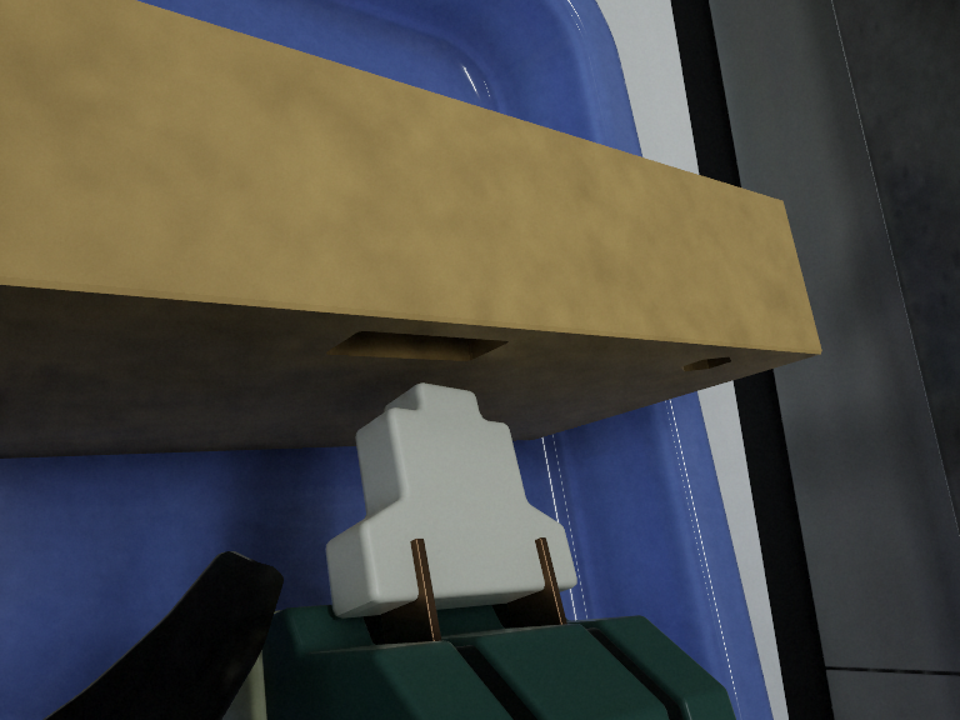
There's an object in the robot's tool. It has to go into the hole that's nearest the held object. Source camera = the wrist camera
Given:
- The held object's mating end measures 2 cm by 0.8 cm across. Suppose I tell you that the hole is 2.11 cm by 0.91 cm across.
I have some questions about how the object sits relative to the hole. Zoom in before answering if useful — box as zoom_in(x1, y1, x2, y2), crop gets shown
zoom_in(80, 180, 620, 720)
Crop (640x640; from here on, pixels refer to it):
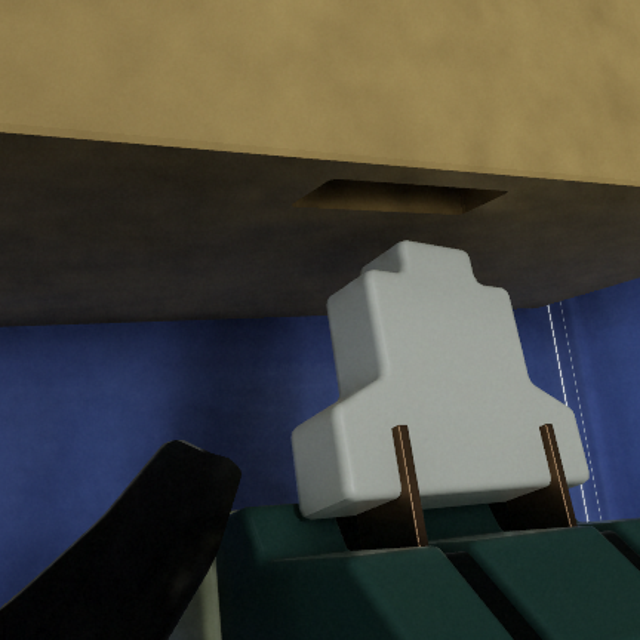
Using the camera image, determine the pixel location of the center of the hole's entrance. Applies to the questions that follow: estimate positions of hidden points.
(403, 198)
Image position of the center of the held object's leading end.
(413, 258)
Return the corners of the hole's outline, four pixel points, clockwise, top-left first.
(288, 206), (331, 178), (511, 191), (460, 214)
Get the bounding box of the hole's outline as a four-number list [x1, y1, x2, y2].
[288, 178, 511, 214]
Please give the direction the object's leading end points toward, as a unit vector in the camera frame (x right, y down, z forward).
[-0.20, -0.88, 0.43]
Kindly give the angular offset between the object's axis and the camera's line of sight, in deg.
67°
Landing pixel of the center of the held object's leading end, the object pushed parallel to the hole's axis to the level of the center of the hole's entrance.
(408, 218)
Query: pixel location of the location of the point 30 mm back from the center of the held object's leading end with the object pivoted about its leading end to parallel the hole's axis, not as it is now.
(449, 545)
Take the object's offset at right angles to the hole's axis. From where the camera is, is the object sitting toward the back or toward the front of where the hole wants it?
back
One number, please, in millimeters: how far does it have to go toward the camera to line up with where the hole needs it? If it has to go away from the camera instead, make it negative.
+9 mm
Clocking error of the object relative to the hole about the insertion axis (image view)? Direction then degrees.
CW 8 deg
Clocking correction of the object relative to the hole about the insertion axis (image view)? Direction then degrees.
CCW 8 deg
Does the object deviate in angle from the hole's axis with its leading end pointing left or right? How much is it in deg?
left, 4°
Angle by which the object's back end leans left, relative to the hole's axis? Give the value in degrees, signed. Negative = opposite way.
-4
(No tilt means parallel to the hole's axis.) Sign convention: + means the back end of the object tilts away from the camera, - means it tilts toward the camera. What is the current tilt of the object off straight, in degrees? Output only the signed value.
-12
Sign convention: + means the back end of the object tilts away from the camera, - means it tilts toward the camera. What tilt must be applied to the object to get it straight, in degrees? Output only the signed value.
+12
